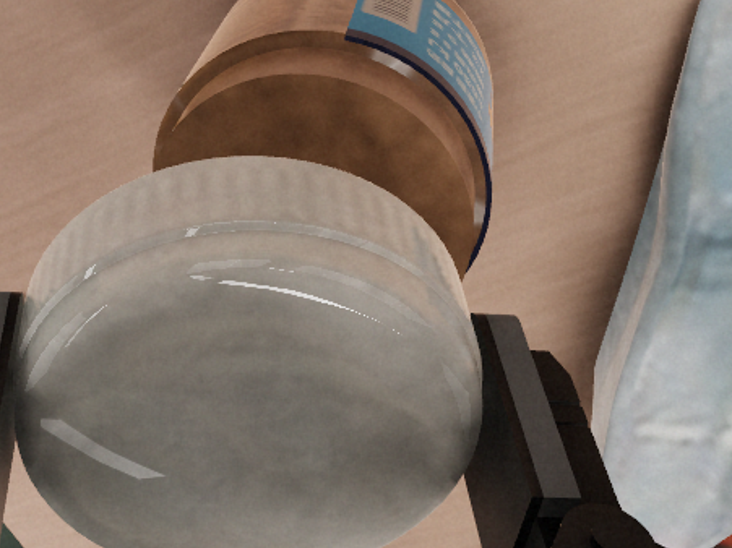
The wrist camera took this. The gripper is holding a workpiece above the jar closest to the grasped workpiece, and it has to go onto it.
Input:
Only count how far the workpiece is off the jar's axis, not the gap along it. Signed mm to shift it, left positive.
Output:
-4.6 mm
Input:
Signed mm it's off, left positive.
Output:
4.6 mm
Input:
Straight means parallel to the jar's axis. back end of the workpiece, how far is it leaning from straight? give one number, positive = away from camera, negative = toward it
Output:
+6°
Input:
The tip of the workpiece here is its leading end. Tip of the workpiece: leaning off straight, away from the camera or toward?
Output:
Toward
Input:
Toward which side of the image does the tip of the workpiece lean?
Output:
Left
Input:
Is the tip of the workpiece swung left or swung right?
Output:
It's swung left.
